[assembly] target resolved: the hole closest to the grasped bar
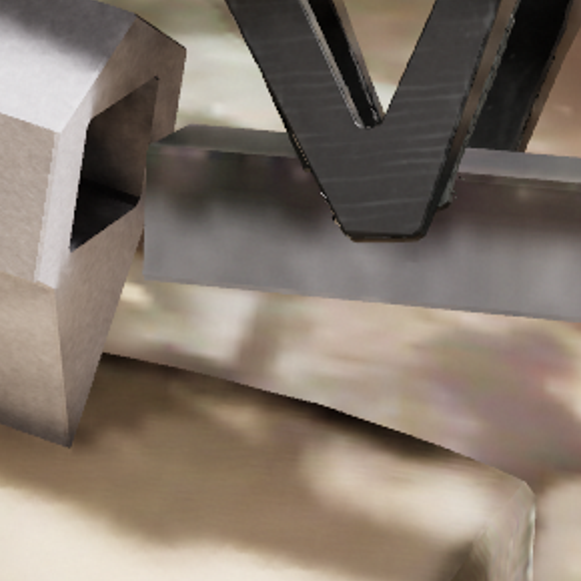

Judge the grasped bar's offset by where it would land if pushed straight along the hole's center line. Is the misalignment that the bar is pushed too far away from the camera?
No
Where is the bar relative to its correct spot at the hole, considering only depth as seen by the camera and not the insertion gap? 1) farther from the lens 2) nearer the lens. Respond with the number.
2
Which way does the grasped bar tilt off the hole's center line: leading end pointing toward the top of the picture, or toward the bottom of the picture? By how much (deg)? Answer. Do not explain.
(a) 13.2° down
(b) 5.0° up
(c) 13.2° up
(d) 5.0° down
a
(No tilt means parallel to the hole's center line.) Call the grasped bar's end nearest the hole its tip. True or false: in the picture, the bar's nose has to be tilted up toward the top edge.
True
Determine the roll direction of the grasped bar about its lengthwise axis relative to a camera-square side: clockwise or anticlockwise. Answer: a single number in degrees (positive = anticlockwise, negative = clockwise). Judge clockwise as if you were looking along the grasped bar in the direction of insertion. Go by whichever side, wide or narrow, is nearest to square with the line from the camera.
11.6
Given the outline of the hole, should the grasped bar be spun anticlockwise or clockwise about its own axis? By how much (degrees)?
10.3° anticlockwise
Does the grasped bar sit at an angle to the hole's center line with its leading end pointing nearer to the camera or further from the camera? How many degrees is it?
2.8° nearer
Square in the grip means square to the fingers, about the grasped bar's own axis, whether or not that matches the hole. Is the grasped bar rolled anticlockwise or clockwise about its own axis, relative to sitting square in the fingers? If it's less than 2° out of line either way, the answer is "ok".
Anticlockwise
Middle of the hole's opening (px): (114, 163)
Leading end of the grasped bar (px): (168, 201)
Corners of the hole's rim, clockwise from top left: (87, 120), (160, 73), (139, 204), (67, 255)
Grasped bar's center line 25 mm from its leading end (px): (334, 216)
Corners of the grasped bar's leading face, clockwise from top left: (146, 146), (192, 122), (188, 253), (142, 281)
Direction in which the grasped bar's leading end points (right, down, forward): [-0.95, -0.08, 0.30]
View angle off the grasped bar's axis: 72.6°
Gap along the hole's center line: 11.5 mm
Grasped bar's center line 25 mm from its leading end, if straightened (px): (323, 254)
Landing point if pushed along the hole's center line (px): (97, 176)
